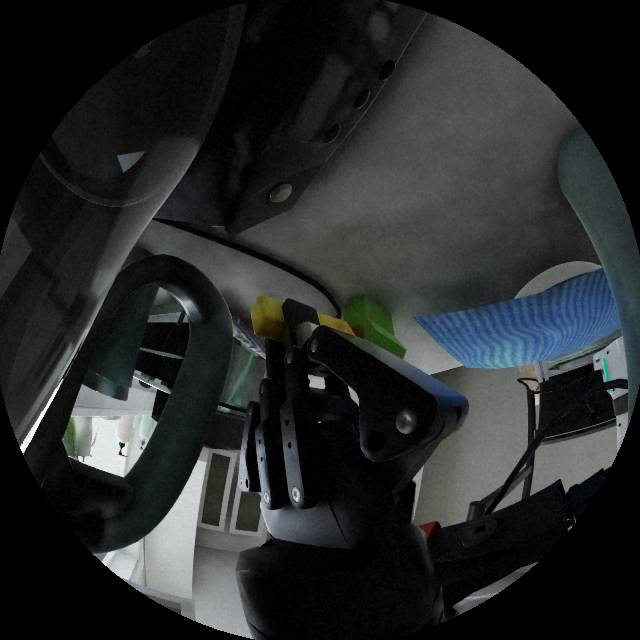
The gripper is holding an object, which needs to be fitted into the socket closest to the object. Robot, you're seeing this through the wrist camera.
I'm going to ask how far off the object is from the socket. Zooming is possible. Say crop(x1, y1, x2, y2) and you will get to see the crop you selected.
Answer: crop(250, 240, 430, 420)
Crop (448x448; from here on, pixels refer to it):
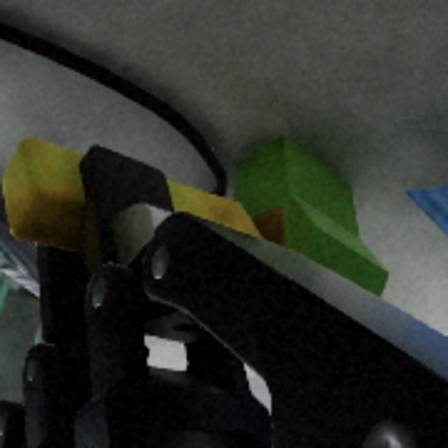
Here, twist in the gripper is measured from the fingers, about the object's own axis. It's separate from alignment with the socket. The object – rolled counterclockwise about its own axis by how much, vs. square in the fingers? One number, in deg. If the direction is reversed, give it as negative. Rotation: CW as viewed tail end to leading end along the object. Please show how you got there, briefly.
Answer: Across its leading end, its midline runs from [228, 260] to [257, 225]
Square in the fingers, that would run from [227, 258] to [258, 228]
So it's rolled about 8° counterclockwise
Answer: 8
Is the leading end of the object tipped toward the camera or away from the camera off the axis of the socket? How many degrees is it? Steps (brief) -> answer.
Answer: If it were straight, the object would be seen about 51° from end-on
It's seen about 46° from end-on
Its tail end leans 51 - 46 = 5° toward the camera, so its leading end points away from the camera
Answer: away, 5°
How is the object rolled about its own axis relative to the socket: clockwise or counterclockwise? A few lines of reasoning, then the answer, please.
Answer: Across its leading end, its midline runs from [228, 260] to [257, 225]
Matched to the socket, that would run from [225, 251] to [260, 234]
So it's rolled about 25° counterclockwise
Answer: counterclockwise
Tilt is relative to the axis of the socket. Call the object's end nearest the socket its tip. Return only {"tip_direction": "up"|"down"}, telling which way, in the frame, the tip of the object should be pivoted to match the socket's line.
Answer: {"tip_direction": "down"}
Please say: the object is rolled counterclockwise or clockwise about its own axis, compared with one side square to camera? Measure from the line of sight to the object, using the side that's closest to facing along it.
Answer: clockwise
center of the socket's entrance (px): [260, 253]
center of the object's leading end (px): [242, 243]
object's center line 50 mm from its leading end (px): [102, 207]
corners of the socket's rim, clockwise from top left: [239, 229], [281, 208], [282, 280], [238, 297]
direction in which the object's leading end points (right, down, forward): [0.78, 0.23, 0.59]
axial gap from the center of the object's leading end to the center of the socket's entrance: 9.3 mm
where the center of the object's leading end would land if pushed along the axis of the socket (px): [263, 254]
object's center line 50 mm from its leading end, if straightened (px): [108, 171]
